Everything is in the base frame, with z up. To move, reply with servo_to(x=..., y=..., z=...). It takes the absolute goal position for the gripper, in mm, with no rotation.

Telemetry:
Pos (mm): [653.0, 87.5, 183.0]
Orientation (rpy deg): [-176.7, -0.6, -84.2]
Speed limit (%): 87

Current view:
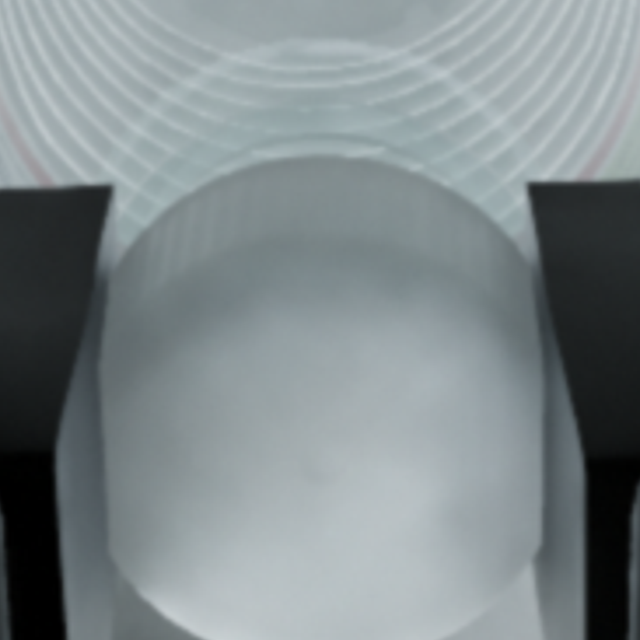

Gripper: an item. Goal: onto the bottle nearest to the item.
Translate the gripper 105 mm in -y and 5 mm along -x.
servo_to(x=648.0, y=-17.5, z=183.0)
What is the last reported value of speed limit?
87%
